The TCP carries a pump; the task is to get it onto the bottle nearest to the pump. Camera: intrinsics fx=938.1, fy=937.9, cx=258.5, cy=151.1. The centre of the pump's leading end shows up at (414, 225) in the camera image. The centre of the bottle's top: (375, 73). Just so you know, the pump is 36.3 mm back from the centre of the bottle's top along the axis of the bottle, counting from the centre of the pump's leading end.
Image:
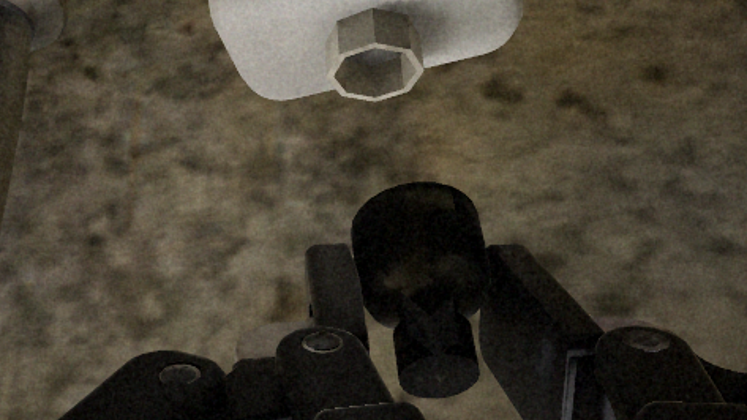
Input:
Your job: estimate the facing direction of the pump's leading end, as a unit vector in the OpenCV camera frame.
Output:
[-0.03, -0.76, 0.65]

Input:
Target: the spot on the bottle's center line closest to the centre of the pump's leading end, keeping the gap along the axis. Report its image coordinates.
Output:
(388, 232)

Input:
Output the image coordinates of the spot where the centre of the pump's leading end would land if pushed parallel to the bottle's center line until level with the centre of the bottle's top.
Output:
(397, 66)

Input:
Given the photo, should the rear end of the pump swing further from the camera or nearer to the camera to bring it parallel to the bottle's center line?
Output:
Further

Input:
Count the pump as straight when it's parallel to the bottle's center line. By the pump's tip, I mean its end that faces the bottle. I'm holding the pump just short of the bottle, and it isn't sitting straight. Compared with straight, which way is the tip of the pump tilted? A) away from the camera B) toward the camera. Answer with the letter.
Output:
A

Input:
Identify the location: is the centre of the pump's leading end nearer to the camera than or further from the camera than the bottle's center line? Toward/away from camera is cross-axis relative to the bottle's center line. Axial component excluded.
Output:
Nearer

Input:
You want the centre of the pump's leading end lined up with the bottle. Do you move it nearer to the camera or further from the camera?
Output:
Further

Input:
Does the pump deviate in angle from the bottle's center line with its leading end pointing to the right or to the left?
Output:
Left

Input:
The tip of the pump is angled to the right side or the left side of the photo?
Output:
It is angled to the left side.

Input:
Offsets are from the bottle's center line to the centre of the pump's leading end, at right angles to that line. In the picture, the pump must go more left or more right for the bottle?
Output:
More left

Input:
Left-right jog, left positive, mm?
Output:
4.6 mm

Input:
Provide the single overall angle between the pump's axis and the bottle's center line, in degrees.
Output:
9
